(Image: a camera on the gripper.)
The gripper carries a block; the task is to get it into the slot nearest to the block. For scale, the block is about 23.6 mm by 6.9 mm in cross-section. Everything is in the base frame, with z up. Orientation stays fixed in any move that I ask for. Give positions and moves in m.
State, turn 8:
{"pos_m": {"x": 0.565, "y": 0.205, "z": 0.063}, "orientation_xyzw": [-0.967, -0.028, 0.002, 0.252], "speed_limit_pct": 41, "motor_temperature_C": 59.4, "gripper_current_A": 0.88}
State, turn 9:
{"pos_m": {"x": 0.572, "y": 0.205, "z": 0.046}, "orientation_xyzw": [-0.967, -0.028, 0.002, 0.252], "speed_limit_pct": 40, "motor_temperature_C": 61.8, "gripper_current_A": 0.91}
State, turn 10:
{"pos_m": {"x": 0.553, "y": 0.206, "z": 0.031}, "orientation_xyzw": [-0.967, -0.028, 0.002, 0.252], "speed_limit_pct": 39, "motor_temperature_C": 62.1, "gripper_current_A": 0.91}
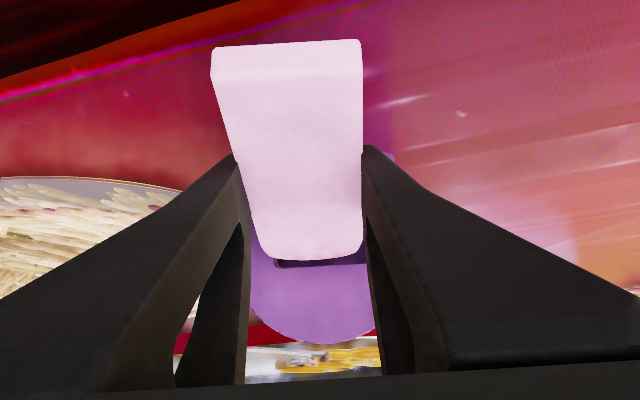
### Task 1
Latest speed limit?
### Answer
39%
